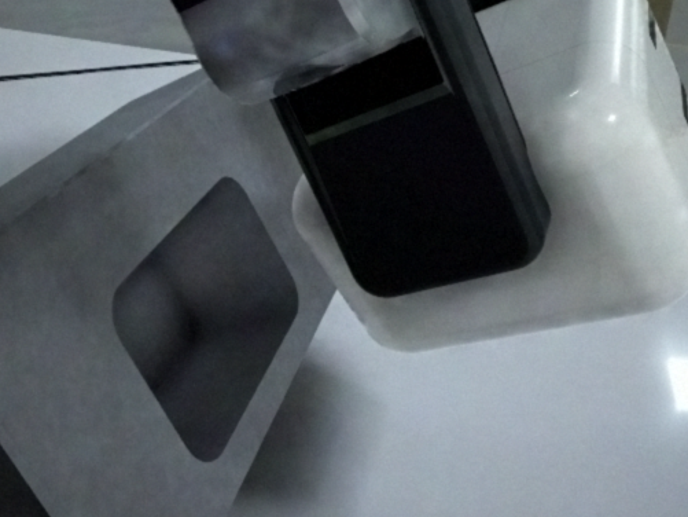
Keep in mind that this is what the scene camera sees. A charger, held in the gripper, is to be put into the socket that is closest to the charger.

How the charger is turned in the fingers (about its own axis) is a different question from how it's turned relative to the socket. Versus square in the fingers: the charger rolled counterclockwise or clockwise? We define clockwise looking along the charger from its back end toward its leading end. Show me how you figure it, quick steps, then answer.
Across its leading end, its midline runs from (322, 129) to (403, 257)
Square in the fingers, that would run from (328, 122) to (399, 266)
So it's rolled about 10° counterclockwise
Answer: counterclockwise
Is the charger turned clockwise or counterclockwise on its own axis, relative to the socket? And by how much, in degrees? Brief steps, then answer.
Across its leading end, its midline runs from (322, 129) to (403, 257)
Matched to the socket, that would run from (327, 123) to (400, 265)
So it's rolled about 9° counterclockwise
Answer: counterclockwise, 9°
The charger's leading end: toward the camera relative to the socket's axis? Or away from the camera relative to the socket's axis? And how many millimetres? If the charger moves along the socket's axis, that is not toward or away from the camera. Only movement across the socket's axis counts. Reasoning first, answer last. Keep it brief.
Leading end at (364, 196), socket at (221, 302)
Gap along the axis ≈ 32.2 mm
Pushed straight in, it lands at (195, 256)
Its miss has a component of 10.5 px toward the camera
Scale that way ≈ 3.53 px/mm
Offset = 10.5 / 3.53 = 3.0 mm
Answer: toward, 3.0 mm
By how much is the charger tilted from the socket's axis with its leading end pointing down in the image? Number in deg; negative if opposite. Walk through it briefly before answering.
Leading end at (364, 196)
30 mm back along its center line: (553, 140)
If it were straight, that would be at (555, 128)
The difference has a component of 11.6 px down in the image
At about 7.49 px/mm, that's 11.6 / 7.49 = 1.5 mm
Its back end leans asin(1.5 / 30) = 3° that way, so its leading end points up in the image
Answer: -3
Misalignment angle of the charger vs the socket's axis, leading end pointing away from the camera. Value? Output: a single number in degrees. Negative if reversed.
7
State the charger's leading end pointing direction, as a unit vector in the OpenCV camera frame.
[-0.82, 0.29, 0.49]
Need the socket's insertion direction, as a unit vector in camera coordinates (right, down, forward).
[-0.86, 0.34, 0.37]
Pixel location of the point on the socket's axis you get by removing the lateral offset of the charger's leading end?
(390, 247)
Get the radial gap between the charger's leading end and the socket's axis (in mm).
9.1 mm
